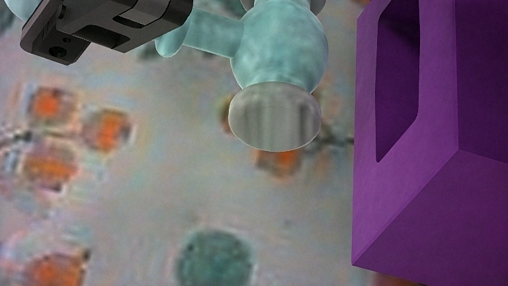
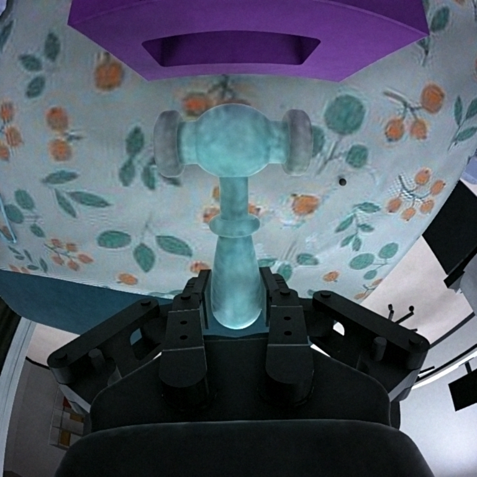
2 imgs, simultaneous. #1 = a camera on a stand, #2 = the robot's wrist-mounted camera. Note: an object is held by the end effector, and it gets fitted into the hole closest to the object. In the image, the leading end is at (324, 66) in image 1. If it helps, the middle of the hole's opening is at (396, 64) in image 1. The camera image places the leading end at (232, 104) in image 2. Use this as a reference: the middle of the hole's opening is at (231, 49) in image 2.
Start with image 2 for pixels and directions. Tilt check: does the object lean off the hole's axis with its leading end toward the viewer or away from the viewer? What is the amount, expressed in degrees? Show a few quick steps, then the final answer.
If it were straight, the object would be seen about 78° from end-on
It's seen about 78° from end-on
Its rear end leans 78 - 78 = 0°
Answer: 0°
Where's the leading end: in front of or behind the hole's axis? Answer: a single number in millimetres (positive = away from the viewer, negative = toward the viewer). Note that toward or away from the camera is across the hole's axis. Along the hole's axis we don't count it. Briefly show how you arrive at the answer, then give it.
Image 2: leading end at (232, 104), hole at (231, 49)
Image 1: leading end at (324, 66), hole at (396, 64)
Let g be the gap along the axis, d the offset away from image 2's camera, and s the offset to the right in image 2
s ≈ 0.4 mm
In image 2 it looks 27.8 mm out along the axis: 0.91 g + 0.41 d = 27.8
In image 1 it looks 8.9 mm across the axis (down is positive): 0.66 d + 0.75 s = 8.9
Solving: g = 24.7 mm, d = 13.0 mm
Answer: 13.0
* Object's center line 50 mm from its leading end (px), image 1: (202, 29)
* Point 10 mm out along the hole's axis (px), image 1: (373, 57)
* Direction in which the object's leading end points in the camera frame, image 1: [0.92, 0.26, 0.28]
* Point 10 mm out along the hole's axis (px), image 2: (231, 68)
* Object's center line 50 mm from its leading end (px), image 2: (233, 202)
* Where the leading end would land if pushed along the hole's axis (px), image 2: (232, 59)
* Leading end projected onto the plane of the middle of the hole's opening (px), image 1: (382, 83)
